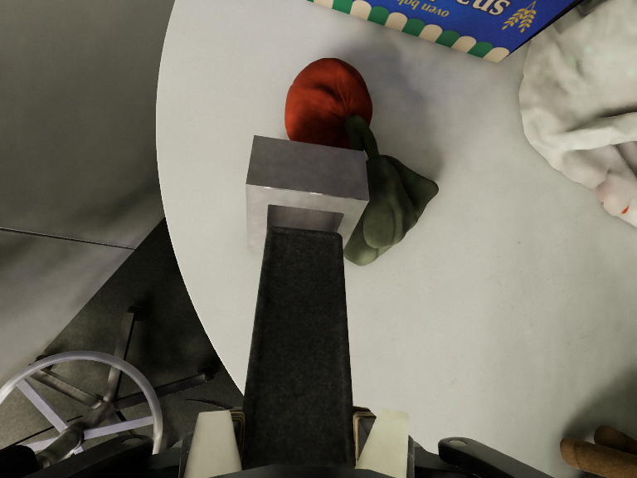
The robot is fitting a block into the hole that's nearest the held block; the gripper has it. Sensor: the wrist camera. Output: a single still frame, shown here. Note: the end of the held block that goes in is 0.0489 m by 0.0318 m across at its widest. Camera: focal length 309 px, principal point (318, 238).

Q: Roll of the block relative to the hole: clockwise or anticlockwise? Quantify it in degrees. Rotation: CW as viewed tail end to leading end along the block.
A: Anticlockwise, 1.3 degrees

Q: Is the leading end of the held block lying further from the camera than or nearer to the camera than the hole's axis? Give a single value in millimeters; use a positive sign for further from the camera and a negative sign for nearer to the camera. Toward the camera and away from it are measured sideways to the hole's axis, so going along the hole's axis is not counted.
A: 0.7

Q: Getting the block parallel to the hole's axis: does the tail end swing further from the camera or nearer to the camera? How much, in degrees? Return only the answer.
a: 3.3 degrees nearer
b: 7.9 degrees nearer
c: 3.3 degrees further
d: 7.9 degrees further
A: d

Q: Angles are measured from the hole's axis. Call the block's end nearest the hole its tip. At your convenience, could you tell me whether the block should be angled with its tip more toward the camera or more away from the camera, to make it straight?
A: Toward

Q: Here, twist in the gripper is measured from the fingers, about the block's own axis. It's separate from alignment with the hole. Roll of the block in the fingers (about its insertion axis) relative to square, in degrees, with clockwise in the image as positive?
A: 6.4°

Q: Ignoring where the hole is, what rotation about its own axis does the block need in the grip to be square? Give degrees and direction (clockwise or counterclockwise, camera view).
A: 6.4° counterclockwise

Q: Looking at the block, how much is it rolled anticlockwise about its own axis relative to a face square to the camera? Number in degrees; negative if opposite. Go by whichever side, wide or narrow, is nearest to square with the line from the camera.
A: -5.7

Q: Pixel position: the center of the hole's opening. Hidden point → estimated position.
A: (303, 223)

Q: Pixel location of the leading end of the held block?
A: (302, 243)

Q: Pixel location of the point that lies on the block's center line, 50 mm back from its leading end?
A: (300, 311)

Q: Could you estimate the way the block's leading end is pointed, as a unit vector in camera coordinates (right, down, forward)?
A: [0.00, -0.77, 0.63]

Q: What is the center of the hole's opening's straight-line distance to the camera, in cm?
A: 21.8 cm

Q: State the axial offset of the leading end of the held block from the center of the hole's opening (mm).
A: 15.9 mm

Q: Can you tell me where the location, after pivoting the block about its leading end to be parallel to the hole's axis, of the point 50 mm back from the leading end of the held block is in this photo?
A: (300, 315)

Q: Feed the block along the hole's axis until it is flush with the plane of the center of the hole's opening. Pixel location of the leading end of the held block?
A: (303, 223)

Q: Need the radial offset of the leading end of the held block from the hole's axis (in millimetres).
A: 0.7 mm
